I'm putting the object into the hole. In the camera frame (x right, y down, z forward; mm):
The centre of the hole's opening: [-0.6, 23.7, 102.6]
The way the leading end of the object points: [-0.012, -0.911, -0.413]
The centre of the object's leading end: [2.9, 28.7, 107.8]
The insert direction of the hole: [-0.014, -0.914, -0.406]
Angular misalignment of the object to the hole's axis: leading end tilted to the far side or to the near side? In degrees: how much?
0 degrees
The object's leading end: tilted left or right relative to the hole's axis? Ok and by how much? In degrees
0 degrees
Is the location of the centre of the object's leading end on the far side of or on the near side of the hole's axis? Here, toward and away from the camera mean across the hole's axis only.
Far side
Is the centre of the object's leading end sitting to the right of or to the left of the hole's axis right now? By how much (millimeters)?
Right, 3.4 mm
